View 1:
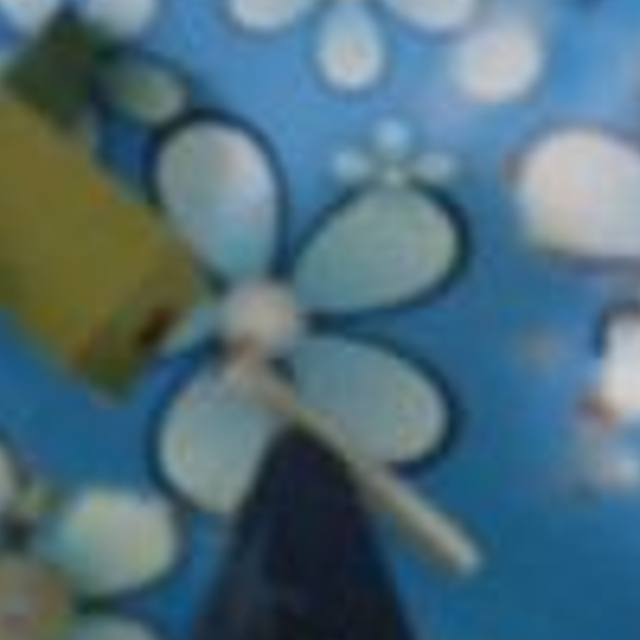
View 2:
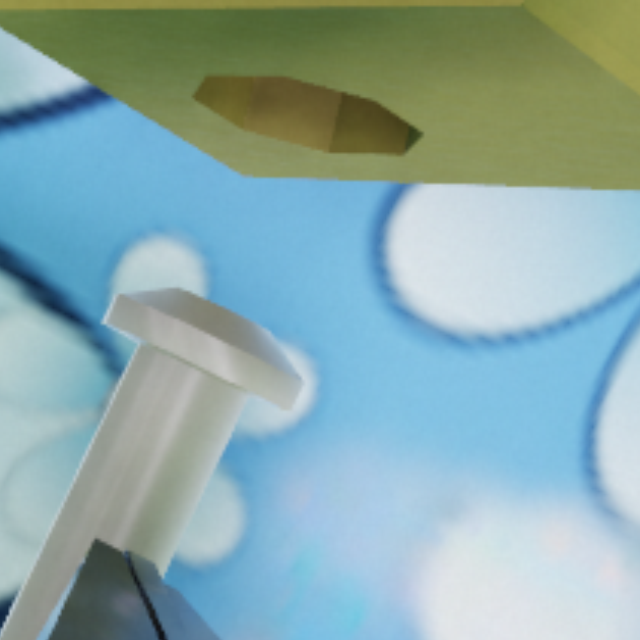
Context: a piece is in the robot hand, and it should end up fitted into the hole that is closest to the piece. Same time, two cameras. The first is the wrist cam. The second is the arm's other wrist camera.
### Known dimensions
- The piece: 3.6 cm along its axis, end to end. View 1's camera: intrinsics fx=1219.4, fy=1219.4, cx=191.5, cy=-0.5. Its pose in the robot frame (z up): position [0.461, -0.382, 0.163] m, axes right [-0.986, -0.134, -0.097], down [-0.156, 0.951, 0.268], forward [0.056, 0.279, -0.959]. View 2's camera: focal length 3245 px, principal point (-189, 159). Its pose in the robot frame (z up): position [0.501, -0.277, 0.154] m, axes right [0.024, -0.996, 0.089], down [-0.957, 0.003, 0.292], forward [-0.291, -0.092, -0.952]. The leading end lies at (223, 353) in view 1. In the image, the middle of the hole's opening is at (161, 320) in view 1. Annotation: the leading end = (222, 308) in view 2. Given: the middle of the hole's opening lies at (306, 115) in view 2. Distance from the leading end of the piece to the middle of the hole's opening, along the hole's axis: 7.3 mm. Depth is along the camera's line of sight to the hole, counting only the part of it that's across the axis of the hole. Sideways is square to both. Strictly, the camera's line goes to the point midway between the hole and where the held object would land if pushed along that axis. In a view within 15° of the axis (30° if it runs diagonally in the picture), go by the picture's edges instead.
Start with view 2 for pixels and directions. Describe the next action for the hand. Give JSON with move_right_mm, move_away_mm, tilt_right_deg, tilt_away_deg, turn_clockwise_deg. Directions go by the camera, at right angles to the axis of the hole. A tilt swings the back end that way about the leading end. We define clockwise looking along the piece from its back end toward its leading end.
{"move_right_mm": 1.4, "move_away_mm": -3.4, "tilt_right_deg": 12, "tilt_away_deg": -10, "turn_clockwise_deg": 0}
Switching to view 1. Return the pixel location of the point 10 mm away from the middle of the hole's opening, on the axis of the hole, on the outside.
(226, 376)
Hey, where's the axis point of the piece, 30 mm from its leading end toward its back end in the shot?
(430, 532)
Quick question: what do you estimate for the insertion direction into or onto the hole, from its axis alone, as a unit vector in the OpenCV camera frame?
[-0.74, -0.52, 0.42]
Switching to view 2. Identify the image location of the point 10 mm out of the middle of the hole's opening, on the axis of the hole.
(246, 368)
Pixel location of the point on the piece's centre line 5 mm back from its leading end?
(166, 426)
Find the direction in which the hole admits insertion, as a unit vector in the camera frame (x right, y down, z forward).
[0.26, -0.94, 0.23]
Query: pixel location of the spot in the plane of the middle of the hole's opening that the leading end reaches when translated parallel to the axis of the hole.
(264, 131)
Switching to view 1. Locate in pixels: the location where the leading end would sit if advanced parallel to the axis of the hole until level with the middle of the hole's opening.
(176, 313)
